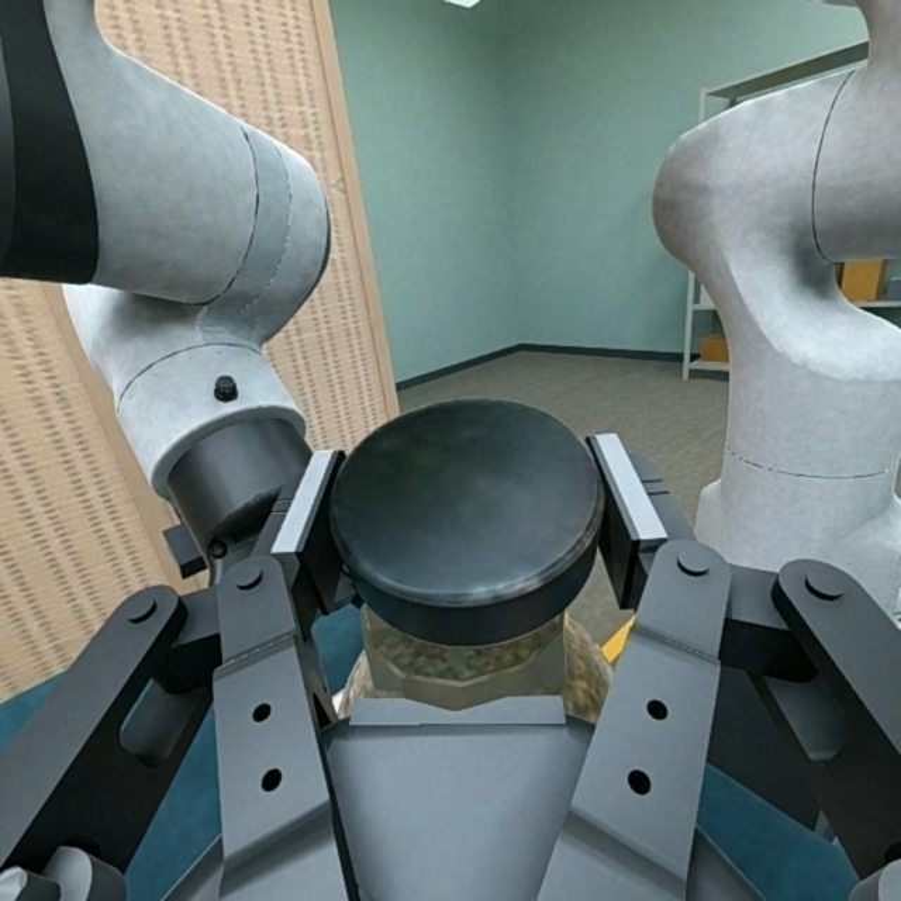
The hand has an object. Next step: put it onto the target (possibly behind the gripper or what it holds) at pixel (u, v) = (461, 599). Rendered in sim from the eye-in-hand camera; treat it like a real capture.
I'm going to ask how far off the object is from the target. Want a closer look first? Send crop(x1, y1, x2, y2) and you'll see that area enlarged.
crop(210, 270, 700, 760)
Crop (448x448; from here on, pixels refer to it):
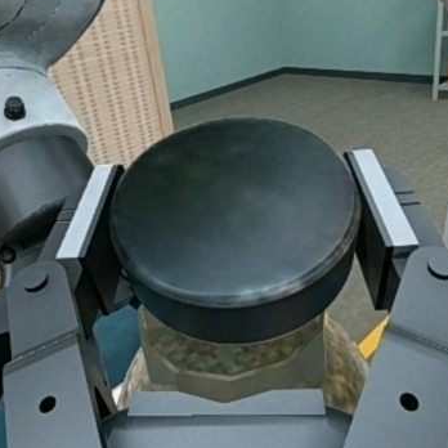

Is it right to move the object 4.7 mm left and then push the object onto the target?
No. Swing the object's upper end 20 deg to the far side, pivoting on its lower end. Then make that move, and slide it straight on.
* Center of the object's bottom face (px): (237, 237)
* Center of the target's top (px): (230, 301)
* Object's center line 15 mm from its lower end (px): (232, 202)
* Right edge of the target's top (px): (324, 288)
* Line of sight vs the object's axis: 38 deg
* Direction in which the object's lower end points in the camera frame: [0.11, 0.73, 0.67]
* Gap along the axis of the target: 22.1 mm
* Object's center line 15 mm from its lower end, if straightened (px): (231, 191)
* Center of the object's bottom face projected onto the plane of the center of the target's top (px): (245, 298)
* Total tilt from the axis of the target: 20 deg
